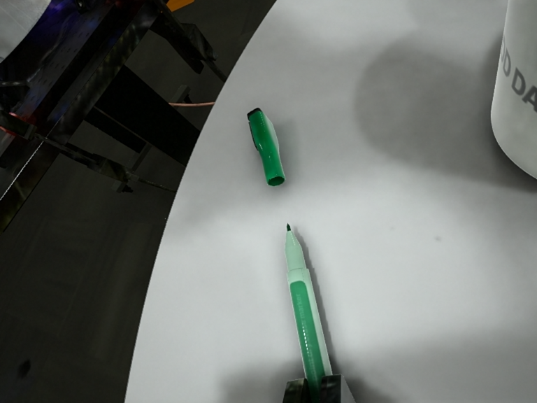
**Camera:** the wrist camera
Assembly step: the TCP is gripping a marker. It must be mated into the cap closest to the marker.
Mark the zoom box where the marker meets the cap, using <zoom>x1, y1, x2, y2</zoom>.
<zoom>200, 160, 330, 290</zoom>
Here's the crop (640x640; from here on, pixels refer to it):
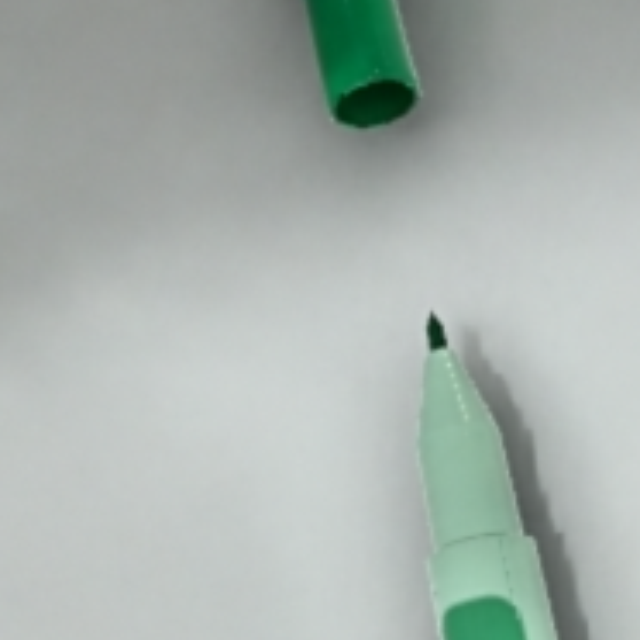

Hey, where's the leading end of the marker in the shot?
[430, 309]

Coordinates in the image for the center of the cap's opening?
[374, 104]

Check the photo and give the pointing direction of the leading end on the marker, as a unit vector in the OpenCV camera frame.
[-0.15, -0.86, 0.49]

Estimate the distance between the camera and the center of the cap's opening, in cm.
14.6 cm

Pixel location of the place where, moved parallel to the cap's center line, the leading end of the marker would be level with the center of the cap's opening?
[377, 107]

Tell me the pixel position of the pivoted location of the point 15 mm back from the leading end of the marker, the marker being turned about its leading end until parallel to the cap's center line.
[467, 448]

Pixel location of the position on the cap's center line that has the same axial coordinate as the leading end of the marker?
[428, 307]

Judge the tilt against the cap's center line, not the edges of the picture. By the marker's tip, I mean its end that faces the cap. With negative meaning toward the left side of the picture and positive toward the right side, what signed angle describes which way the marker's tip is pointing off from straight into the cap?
+3°

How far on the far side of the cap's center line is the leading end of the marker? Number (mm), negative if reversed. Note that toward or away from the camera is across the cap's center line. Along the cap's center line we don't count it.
0.7

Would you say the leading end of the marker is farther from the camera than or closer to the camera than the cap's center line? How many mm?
0.7 mm farther
